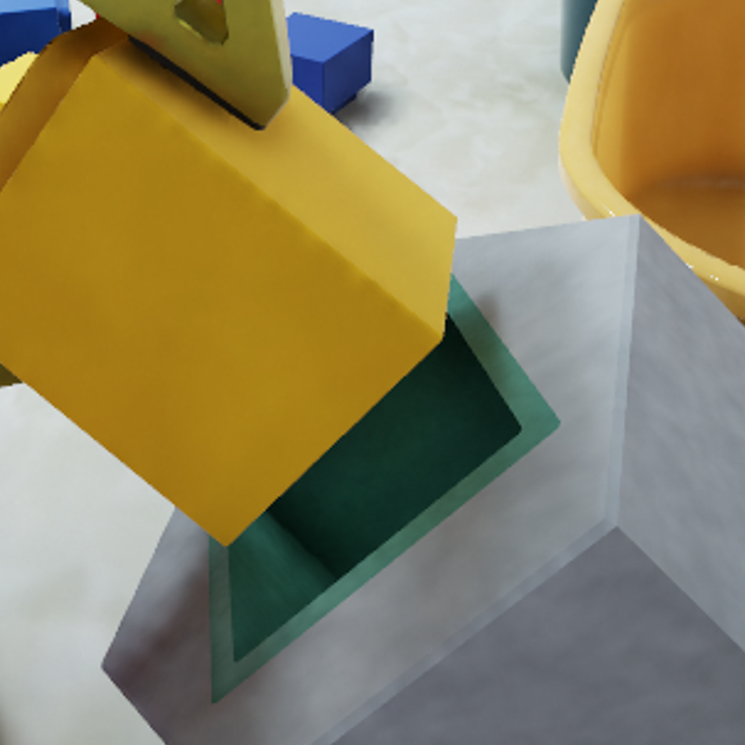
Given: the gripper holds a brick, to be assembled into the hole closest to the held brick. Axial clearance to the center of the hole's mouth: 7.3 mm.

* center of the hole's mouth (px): (345, 455)
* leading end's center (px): (349, 372)
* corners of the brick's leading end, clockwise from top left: (458, 216), (444, 339), (224, 549), (286, 394)
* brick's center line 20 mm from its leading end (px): (201, 252)
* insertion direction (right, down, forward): [0.71, 0.68, 0.18]
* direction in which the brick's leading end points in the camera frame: [0.78, 0.63, -0.02]
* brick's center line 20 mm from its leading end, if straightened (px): (215, 244)
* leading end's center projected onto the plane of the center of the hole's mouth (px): (396, 417)
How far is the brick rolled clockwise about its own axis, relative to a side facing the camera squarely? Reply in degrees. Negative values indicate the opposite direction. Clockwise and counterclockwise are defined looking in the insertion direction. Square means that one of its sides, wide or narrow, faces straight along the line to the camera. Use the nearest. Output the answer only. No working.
26.3
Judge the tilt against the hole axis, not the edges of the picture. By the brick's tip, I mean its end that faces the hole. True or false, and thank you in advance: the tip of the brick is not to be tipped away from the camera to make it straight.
False
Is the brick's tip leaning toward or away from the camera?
It's leaning toward the camera.
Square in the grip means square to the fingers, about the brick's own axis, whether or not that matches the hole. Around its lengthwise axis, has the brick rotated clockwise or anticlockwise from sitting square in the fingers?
clockwise
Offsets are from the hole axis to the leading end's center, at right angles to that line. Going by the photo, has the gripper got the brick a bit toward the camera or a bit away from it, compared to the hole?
A bit toward the camera, 2 mm.
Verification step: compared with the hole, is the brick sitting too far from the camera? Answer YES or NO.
NO
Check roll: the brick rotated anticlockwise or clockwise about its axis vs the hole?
clockwise
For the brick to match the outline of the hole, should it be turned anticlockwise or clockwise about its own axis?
anticlockwise
